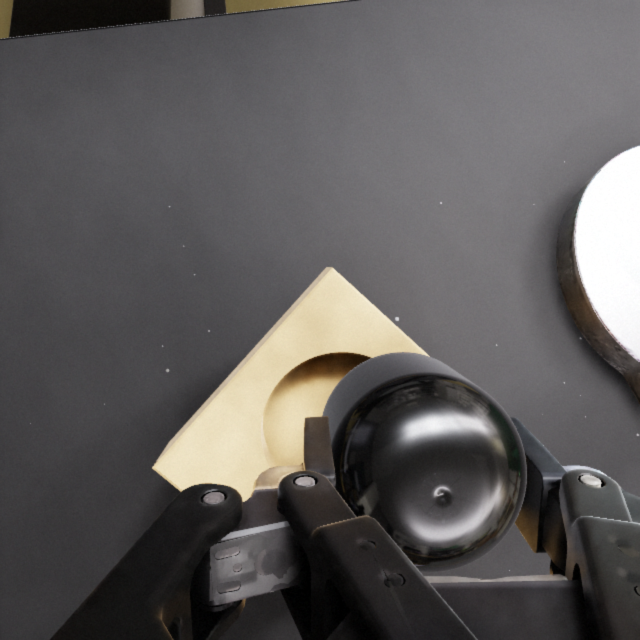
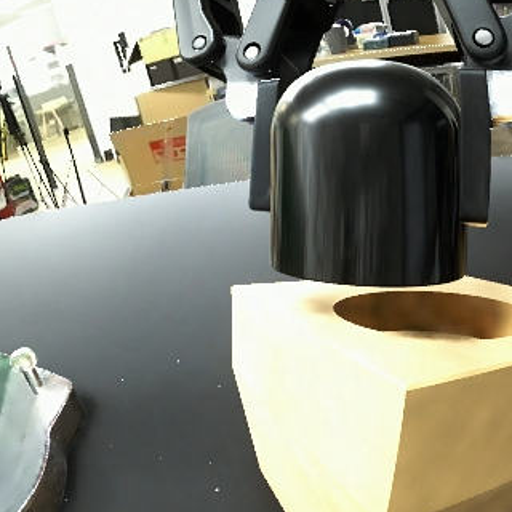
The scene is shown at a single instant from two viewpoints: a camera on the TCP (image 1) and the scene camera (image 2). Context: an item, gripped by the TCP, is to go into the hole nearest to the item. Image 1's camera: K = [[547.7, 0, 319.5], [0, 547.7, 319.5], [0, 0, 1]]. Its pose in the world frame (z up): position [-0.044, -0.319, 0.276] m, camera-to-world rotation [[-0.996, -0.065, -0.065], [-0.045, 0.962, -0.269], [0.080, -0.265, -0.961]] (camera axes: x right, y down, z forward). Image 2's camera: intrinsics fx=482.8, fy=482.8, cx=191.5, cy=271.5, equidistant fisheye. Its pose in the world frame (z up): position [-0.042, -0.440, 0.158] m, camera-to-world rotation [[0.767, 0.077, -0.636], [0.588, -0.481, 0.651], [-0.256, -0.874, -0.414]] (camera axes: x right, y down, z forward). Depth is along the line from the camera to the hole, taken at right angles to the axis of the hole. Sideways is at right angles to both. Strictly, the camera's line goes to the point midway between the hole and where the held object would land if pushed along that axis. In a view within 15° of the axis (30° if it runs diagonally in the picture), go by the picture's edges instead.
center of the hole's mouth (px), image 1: (341, 431)
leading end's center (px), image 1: (401, 432)
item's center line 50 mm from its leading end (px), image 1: (440, 492)
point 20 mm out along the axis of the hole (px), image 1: (347, 451)
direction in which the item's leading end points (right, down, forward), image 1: [-0.03, -0.07, 1.00]
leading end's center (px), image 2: (367, 265)
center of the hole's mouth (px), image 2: (434, 310)
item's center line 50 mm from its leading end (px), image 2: (366, 76)
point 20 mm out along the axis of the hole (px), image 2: (438, 233)
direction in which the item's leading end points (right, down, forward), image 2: [0.02, 0.98, 0.19]
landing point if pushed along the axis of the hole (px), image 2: (366, 306)
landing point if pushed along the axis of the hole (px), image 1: (394, 423)

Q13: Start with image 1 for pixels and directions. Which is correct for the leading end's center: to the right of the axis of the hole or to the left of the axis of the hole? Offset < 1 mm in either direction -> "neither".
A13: right

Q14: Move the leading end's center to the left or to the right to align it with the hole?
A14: left

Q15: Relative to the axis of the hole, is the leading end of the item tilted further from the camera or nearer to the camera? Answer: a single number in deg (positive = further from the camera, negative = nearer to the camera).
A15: 2

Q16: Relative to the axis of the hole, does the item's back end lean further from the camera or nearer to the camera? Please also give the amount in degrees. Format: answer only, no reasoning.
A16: nearer, 2°

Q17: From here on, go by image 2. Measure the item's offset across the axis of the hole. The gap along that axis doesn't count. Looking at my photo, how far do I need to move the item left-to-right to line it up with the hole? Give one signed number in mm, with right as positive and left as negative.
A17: +18.8 mm

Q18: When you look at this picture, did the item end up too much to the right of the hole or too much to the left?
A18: left
